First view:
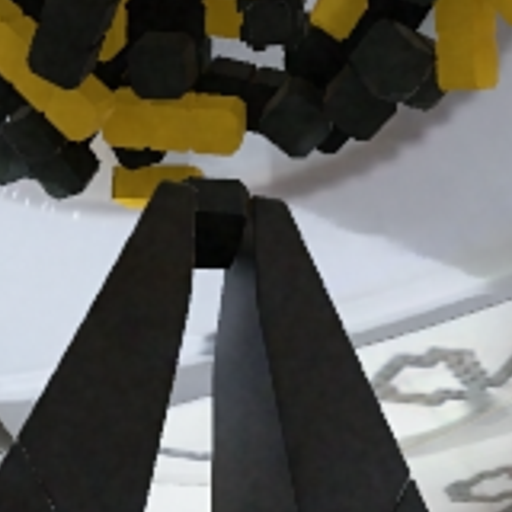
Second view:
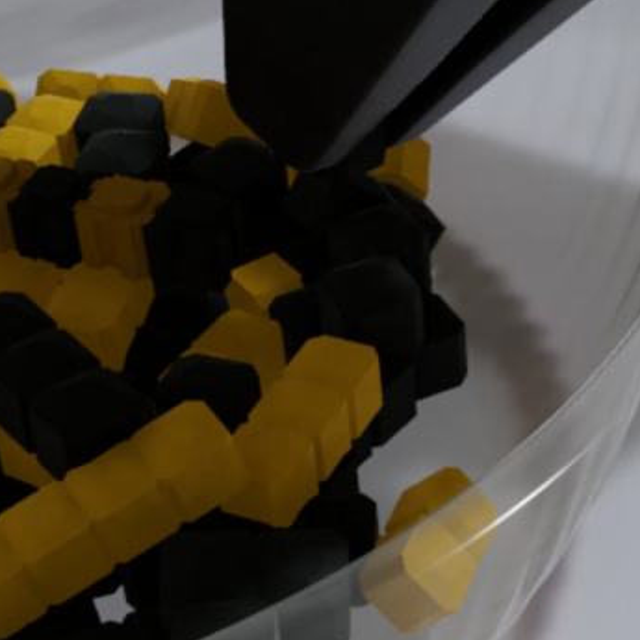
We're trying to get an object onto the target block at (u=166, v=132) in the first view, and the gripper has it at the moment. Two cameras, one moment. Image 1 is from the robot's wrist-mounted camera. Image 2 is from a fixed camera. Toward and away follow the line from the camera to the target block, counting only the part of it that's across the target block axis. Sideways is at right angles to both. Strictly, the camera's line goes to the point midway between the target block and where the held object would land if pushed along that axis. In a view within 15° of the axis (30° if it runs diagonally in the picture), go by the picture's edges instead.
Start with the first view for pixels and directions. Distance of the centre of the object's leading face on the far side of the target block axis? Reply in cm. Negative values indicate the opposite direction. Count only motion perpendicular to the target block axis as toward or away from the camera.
-0.53
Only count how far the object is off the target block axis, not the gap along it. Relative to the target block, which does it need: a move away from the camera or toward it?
away
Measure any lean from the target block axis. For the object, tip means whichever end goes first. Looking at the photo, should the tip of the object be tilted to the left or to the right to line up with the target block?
To the right.
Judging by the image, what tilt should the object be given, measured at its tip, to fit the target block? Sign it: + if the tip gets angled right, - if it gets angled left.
15°
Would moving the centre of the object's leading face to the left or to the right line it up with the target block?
left
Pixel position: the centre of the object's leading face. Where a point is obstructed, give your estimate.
[210, 206]
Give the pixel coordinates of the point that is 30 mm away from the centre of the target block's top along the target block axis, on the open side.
[91, 253]
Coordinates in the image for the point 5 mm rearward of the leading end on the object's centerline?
[211, 233]
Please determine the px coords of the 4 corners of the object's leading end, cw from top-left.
[177, 175], [250, 180], [240, 235], [171, 231]
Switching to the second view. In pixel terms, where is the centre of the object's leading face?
[327, 158]
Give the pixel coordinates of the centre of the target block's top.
[296, 397]
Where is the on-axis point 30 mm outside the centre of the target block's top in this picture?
[261, 112]
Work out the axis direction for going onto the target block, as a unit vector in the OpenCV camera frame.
[0.04, 0.74, 0.67]
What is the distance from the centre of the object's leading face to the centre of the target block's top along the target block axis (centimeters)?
1.90
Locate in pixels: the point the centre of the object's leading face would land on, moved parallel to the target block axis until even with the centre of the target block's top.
[344, 329]
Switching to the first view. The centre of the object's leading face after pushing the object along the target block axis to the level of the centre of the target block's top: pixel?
[239, 134]
